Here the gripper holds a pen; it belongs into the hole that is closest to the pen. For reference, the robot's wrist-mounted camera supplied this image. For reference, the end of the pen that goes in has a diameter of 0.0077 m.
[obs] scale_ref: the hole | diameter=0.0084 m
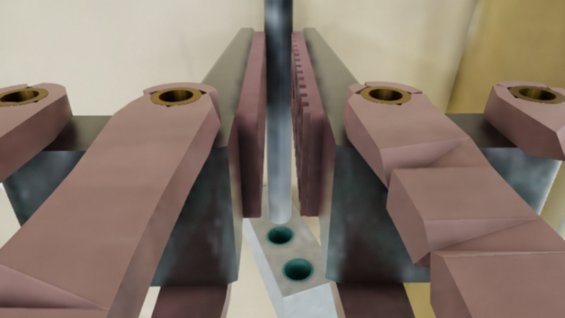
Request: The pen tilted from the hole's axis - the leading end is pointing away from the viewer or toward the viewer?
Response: toward
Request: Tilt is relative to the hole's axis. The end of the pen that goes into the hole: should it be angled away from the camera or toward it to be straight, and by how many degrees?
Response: Away from the camera, 4°
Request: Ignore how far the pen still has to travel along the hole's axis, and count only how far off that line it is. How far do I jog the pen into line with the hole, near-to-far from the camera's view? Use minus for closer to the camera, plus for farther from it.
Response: +3.2 mm
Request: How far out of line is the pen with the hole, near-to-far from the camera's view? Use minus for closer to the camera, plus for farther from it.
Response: -3.2 mm
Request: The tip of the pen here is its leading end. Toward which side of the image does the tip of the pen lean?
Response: Left
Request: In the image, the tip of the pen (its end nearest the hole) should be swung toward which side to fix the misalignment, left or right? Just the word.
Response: right
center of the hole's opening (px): (280, 235)
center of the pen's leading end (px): (279, 218)
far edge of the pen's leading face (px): (278, 212)
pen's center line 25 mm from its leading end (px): (279, 150)
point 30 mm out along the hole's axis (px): (273, 163)
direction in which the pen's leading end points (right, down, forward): [0.00, 0.90, 0.43]
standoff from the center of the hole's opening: 10.1 mm
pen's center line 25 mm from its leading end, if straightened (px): (273, 153)
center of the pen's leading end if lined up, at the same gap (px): (278, 213)
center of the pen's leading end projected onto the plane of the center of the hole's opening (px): (281, 241)
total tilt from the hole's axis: 6°
